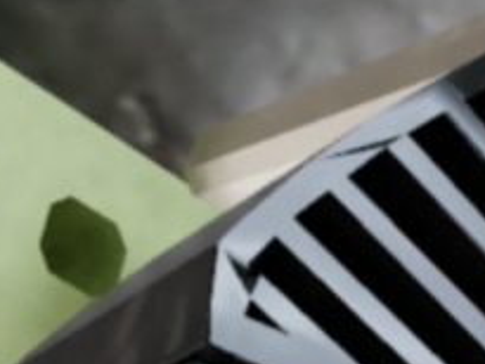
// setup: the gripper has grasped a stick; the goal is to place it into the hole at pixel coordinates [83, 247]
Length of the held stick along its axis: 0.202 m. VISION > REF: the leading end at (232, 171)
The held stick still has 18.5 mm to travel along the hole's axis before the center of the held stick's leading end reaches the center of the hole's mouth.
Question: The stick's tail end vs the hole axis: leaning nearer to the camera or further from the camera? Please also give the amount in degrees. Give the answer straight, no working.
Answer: Nearer, 25.9°

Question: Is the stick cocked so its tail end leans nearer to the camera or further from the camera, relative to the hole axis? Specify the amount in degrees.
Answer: Nearer, 25.9°

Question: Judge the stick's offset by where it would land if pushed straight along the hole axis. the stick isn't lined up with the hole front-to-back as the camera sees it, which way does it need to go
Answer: forward, toward the camera

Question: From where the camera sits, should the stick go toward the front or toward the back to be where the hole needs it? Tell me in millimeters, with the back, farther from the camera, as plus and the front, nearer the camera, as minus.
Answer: -6.2 mm
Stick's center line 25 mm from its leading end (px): (326, 139)
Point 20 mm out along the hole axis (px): (213, 205)
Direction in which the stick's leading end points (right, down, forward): [-0.50, 0.20, 0.85]
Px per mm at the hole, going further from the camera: 6.9
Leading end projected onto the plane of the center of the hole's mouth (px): (115, 211)
